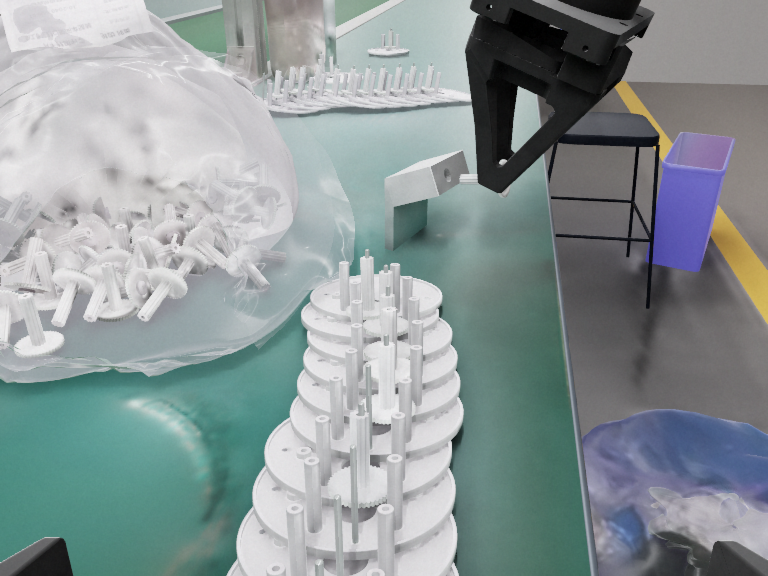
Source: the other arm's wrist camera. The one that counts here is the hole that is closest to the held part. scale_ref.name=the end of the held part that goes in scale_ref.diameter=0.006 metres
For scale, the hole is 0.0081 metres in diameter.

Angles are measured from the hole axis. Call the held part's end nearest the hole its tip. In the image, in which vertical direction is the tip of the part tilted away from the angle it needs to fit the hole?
Up
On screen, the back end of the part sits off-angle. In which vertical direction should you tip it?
Up
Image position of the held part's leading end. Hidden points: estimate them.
(461, 179)
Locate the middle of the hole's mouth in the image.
(447, 175)
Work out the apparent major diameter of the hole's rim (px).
14 px
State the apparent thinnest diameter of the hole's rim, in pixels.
6 px
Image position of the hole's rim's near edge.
(444, 175)
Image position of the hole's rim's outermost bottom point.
(449, 182)
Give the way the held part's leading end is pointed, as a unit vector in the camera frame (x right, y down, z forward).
[-0.87, -0.06, 0.49]
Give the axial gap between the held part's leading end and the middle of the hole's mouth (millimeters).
7.2 mm
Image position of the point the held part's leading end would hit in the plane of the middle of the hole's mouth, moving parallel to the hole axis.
(450, 182)
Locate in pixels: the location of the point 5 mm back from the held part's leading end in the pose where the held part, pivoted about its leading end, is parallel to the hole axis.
(469, 177)
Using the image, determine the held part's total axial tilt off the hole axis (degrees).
12°
